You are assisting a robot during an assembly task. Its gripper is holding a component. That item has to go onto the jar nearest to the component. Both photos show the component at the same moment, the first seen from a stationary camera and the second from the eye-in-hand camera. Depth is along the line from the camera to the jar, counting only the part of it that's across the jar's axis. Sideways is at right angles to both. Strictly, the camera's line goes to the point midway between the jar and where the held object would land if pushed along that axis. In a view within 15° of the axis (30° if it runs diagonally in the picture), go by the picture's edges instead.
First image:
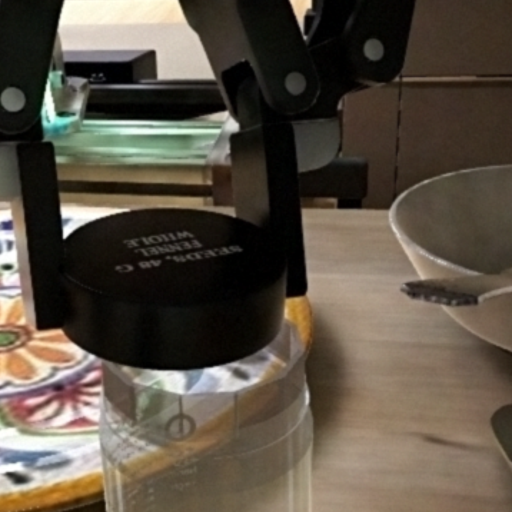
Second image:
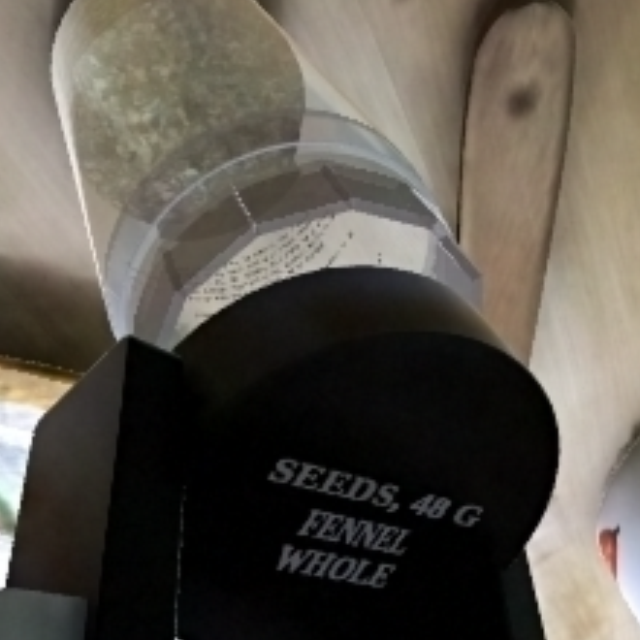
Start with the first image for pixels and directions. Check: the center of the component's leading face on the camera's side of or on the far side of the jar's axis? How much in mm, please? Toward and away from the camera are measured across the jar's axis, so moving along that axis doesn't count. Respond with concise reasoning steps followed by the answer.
The first image: leading end at (170, 309), jar at (201, 342)
The second image: leading end at (322, 444), jar at (323, 360)
Let g be the gap along the axis, d the offset away from the first image's camera, and s the offset to the right in the first image
s ≈ -6.1 mm
In the first image it looks 7.1 mm out along the axis: 0.87 g + 0.49 d + 0.01 s = 7.1
In the second image it looks -4.9 mm across the axis (right is positive): -0.98 d - 0.22 s = -4.9
Solving: g = 4.6 mm, d = 6.4 mm
Final answer: far side, 6.4 mm

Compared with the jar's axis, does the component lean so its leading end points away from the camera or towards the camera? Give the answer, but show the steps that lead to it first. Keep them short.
Leading end at (170, 309)
10 mm back along its center line: (171, 266)
If it were straight, that would be at (168, 265)
The difference has a component of 0.6 px towards the camera
At about 2.03 px/mm, that's 0.6 / 2.03 = 0.3 mm
Its rear end leans asin(0.3 / 10) = 2° that way, so its leading end points away from the camera
Final answer: away
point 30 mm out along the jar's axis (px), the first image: (196, 204)
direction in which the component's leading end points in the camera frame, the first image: [-0.01, 0.91, 0.42]
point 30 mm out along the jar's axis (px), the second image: (435, 561)
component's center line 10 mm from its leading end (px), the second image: (351, 502)
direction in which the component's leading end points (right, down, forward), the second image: [-0.29, -0.51, 0.81]
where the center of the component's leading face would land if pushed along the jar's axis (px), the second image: (309, 418)
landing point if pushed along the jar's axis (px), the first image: (171, 329)
